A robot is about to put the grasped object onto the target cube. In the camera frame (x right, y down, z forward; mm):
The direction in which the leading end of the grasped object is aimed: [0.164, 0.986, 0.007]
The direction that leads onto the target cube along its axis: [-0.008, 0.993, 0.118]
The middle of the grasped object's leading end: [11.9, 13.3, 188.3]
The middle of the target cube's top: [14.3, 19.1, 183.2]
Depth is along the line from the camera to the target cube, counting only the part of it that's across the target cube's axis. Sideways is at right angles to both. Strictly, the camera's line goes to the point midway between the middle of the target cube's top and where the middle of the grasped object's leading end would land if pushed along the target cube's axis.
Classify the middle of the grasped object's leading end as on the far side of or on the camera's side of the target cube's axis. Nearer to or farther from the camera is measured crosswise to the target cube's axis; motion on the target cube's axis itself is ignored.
far side

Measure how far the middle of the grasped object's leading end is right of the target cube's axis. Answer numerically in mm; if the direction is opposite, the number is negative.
-2.8

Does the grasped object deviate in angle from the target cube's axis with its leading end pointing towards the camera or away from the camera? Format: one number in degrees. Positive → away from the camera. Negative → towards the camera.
-5.6

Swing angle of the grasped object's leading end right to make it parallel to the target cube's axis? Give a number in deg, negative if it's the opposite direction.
-10.3
